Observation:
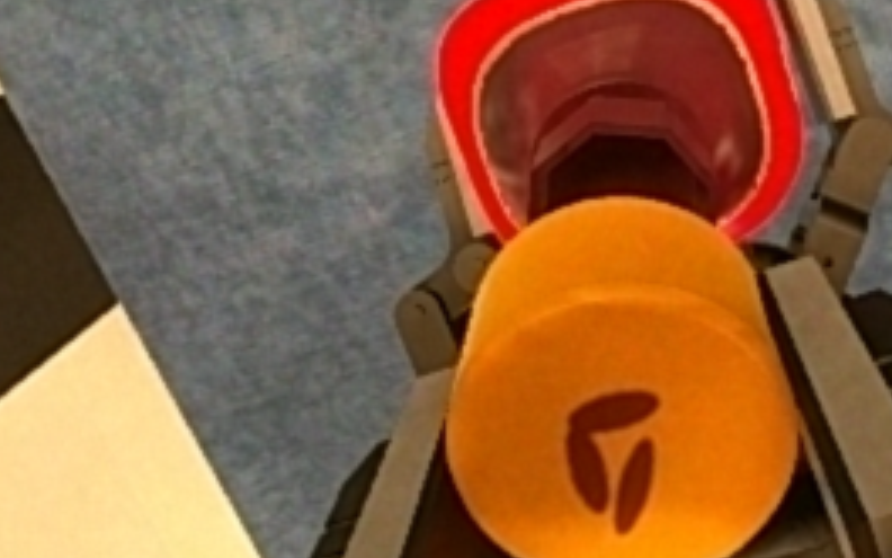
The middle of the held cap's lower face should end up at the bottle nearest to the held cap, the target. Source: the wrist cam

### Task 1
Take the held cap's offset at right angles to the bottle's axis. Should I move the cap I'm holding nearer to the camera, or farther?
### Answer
I should move it nearer.
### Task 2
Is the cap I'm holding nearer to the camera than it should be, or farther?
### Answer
It's farther than it should be.
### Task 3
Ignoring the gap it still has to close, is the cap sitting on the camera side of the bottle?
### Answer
No
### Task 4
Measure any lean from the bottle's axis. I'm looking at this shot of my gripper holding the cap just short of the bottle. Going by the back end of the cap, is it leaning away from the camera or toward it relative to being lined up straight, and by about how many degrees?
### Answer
Away from the camera, 3.9°
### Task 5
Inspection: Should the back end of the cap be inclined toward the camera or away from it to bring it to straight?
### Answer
The back end should be inclined 3.9° toward the camera.
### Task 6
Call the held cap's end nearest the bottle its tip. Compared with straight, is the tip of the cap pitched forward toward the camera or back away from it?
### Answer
The tip is pitched forward toward the camera.
